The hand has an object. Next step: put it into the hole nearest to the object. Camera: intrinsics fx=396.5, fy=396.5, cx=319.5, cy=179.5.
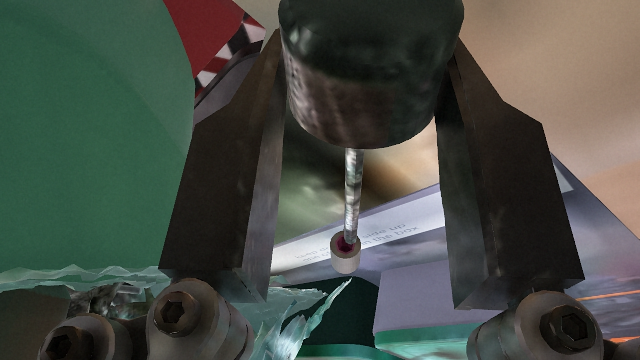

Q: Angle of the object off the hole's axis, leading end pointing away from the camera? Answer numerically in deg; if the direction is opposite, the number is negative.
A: -1

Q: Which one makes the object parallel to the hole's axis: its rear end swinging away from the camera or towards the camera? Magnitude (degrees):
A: Towards, 1°

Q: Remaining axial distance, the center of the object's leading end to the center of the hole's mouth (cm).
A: 1.10 cm

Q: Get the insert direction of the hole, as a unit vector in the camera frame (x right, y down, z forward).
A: [0.05, 0.55, 0.83]

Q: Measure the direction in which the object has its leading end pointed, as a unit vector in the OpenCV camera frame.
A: [0.04, 0.56, 0.83]

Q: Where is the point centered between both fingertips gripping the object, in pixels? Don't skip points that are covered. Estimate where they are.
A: (360, 33)

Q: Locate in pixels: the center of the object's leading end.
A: (350, 238)

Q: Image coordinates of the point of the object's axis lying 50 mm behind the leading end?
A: (353, 183)

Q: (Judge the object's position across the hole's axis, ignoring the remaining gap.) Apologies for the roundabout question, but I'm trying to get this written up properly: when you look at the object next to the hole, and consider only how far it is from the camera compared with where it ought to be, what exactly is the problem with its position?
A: It's too close to the camera

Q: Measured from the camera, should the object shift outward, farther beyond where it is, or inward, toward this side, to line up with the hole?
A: Outward

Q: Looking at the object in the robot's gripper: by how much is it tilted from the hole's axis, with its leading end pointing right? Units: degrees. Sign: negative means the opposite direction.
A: -1

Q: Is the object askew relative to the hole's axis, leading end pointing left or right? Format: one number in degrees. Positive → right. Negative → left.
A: -1

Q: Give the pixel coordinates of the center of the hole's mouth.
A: (345, 244)
